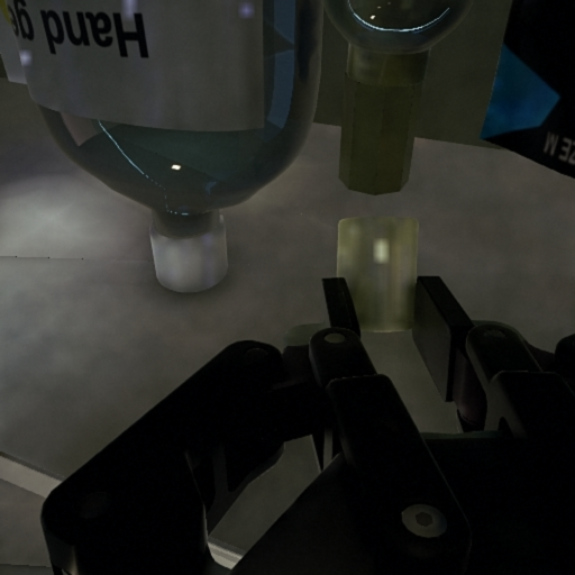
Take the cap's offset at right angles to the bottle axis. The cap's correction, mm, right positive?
-2.7 mm
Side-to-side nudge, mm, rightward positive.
-2.7 mm
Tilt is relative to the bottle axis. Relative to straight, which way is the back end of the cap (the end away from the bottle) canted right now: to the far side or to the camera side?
Camera side
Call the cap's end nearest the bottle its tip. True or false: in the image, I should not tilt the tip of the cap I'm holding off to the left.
True
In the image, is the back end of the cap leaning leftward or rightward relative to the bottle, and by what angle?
Rightward, 5°
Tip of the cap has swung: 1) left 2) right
1
